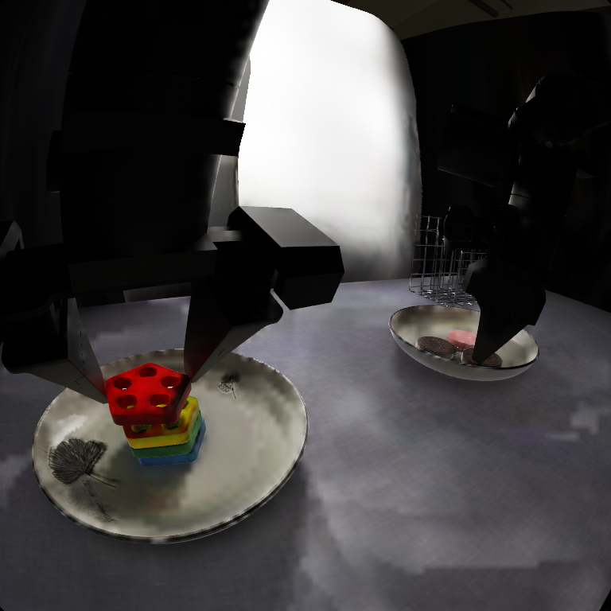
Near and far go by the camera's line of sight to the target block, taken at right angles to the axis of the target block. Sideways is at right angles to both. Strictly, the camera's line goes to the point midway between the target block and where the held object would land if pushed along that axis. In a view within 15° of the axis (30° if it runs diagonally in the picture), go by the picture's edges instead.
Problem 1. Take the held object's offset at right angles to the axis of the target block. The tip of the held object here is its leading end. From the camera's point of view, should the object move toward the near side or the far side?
Toward the far side.
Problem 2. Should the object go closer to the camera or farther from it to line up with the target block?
Farther
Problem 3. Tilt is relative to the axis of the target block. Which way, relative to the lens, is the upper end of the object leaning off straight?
Toward the lens
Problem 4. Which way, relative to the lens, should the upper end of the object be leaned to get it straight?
Away from the lens
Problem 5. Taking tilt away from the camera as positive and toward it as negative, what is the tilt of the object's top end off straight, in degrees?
-4°
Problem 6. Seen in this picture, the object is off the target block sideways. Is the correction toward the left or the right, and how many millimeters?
Toward the right, 3.0 mm
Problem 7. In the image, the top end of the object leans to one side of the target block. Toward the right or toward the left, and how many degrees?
Toward the right, 2°
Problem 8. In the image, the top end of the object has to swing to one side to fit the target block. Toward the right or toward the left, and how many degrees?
Toward the left, 2°
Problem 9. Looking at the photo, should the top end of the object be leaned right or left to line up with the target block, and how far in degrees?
Left, 2°
